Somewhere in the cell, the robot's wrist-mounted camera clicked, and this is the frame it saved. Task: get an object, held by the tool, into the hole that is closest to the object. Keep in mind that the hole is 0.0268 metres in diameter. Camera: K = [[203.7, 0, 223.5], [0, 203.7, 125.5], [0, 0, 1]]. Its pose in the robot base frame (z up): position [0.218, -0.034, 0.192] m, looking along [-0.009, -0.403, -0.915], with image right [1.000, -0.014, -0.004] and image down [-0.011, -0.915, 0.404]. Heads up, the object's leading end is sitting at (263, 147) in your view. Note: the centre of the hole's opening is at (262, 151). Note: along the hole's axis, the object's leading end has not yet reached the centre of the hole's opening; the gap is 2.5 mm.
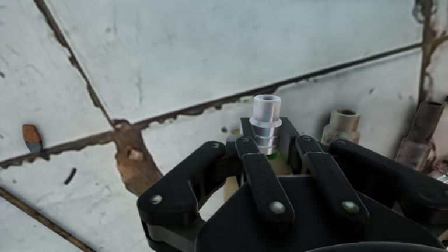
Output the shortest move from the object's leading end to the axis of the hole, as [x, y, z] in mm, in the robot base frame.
[-0.9, 0.0, 2.7]

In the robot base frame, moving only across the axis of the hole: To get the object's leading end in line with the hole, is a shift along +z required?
yes

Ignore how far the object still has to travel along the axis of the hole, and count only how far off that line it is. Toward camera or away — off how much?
2.8 mm away from the camera.

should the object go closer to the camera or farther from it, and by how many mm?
closer to the camera, 2.8 mm

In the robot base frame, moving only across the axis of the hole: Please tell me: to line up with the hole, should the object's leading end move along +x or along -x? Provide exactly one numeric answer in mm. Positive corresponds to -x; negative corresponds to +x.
0.9

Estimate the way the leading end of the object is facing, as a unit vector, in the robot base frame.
[-0.01, -1.00, 0.00]

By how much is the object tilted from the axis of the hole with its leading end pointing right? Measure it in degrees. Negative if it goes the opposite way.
0

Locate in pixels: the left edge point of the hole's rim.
(246, 149)

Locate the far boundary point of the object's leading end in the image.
(263, 139)

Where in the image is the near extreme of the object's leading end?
(262, 155)

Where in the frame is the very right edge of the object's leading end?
(279, 148)

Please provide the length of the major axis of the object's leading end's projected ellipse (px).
32 px

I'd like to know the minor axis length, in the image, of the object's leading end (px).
15 px

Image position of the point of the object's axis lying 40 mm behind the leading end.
(267, 100)

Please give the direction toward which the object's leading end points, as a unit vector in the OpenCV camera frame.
[0.00, 0.92, 0.40]

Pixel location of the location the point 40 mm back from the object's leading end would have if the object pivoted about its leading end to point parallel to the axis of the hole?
(266, 100)

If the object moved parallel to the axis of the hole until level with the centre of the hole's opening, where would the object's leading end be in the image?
(263, 149)
